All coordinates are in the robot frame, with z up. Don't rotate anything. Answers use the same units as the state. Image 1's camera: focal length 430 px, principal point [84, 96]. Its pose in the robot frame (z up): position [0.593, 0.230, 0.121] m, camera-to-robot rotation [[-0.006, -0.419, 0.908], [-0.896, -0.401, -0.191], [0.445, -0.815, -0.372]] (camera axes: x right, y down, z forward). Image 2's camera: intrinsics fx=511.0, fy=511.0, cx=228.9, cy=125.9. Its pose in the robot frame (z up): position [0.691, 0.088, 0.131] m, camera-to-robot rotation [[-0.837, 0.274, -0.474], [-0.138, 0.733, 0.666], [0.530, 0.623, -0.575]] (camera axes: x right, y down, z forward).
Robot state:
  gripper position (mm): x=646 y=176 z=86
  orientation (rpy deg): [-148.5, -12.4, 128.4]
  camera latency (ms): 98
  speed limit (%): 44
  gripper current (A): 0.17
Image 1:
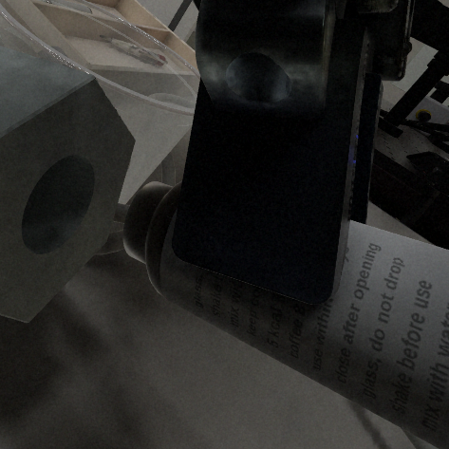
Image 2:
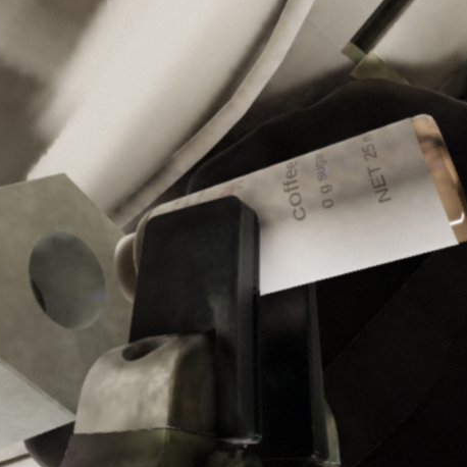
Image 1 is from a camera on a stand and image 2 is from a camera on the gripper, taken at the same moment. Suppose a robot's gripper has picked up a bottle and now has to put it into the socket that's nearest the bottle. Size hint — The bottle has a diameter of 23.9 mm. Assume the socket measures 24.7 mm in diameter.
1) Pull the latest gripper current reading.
0.17 A

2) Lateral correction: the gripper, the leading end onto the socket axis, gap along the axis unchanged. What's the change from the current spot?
x=-2 y=-1 z=-6

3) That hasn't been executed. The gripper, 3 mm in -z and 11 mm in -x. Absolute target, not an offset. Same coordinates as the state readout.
x=635 y=176 z=83
